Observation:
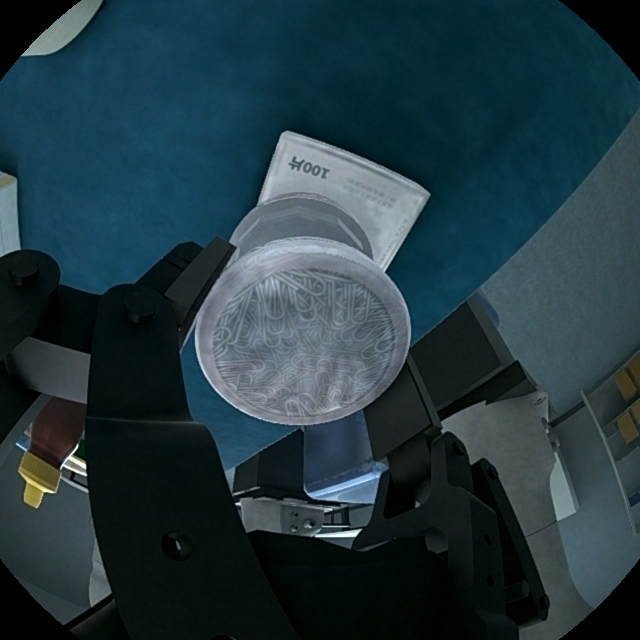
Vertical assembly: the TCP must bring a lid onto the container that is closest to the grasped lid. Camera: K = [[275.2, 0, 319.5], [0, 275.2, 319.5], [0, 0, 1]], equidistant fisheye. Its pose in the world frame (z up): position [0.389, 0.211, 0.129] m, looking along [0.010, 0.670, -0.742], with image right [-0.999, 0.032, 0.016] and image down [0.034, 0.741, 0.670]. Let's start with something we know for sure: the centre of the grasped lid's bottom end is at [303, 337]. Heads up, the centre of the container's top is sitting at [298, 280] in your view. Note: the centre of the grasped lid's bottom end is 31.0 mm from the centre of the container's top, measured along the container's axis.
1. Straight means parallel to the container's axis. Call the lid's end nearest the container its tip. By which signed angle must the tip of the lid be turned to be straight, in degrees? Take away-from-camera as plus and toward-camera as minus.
-12°
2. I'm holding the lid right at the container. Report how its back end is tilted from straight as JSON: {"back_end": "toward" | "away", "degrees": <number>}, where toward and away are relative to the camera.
{"back_end": "toward", "degrees": 12}
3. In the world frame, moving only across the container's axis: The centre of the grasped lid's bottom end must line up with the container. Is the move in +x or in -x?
+x
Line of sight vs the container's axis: 34 degrees
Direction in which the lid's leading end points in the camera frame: [-0.11, -0.50, 0.86]
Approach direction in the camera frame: [-0.02, -0.67, 0.74]
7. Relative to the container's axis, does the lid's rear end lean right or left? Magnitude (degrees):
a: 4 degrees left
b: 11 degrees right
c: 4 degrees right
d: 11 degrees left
c
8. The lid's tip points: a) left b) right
a
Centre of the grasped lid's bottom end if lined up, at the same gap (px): [293, 337]
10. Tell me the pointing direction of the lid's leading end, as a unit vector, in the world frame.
[0.10, 0.20, -0.97]
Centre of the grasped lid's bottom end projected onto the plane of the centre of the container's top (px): [305, 280]
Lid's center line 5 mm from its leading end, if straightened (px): [302, 349]
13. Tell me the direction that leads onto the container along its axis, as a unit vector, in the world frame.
[0.00, 0.00, -1.00]
